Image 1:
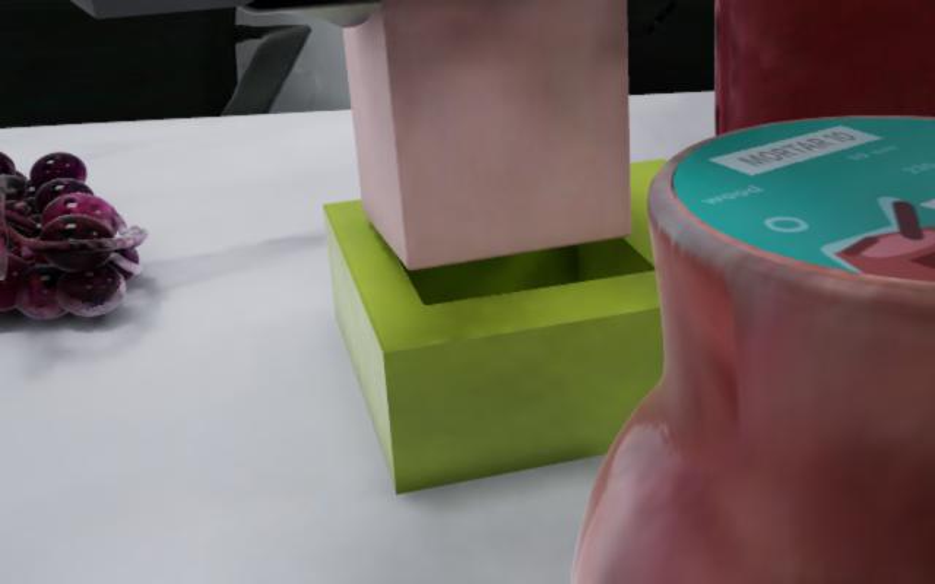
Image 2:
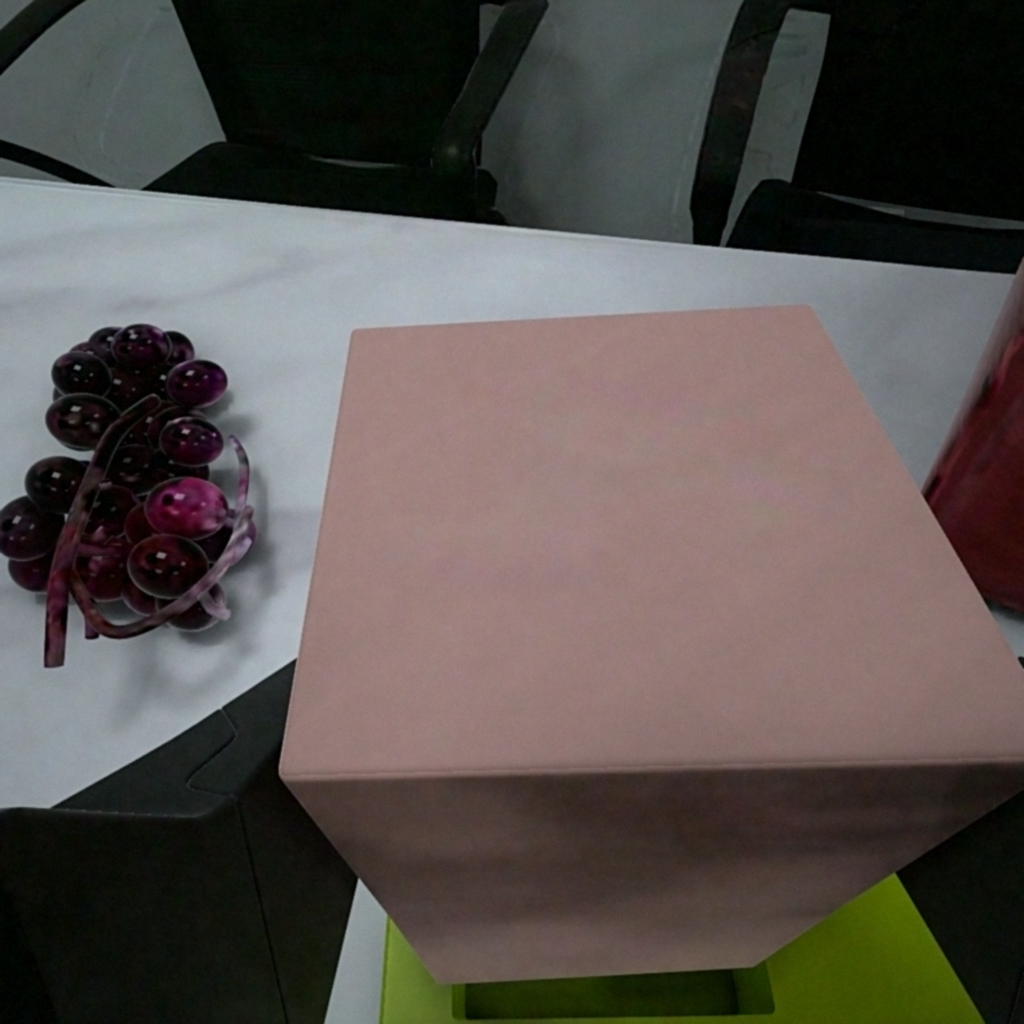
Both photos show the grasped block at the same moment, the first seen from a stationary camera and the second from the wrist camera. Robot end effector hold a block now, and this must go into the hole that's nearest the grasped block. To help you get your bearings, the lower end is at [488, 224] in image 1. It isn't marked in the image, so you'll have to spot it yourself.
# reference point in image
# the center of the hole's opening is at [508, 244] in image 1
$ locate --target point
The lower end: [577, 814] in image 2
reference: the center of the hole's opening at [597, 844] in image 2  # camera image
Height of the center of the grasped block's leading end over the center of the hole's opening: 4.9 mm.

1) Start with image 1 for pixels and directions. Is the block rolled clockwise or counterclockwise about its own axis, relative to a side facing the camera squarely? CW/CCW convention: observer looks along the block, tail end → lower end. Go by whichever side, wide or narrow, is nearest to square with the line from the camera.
counterclockwise
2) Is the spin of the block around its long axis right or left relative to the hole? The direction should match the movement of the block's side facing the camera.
right
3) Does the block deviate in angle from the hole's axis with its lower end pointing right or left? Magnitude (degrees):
right, 1°
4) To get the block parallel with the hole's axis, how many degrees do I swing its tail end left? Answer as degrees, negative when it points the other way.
-1
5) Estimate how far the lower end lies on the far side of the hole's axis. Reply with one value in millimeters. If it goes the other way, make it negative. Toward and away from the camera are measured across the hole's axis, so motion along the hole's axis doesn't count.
4
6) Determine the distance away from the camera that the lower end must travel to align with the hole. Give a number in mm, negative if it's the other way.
-4
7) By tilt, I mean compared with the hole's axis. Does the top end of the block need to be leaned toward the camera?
Yes
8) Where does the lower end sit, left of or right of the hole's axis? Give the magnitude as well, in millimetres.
left, 5 mm
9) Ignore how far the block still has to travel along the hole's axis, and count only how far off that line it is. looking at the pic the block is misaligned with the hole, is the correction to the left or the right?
to the right
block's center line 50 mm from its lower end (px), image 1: [476, 40]
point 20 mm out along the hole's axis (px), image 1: [506, 175]
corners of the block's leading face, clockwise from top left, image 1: [362, 212], [554, 184], [632, 236], [406, 272]
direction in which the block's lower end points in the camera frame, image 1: [0.07, 0.93, 0.35]
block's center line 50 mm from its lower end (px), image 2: [589, 711]
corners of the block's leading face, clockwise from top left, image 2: [440, 696], [687, 681], [755, 967], [433, 987]
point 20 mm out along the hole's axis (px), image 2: [604, 822]
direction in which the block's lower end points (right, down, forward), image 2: [0.03, 0.66, 0.75]
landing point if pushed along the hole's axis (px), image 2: [576, 819]
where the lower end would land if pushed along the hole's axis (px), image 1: [489, 240]
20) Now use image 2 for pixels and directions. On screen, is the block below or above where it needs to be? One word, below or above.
above
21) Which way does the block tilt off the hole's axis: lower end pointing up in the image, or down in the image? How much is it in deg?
down, 5°
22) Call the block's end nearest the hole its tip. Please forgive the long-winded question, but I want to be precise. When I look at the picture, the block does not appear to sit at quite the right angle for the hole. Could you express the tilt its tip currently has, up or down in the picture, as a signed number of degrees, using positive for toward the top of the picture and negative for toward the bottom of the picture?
-5°
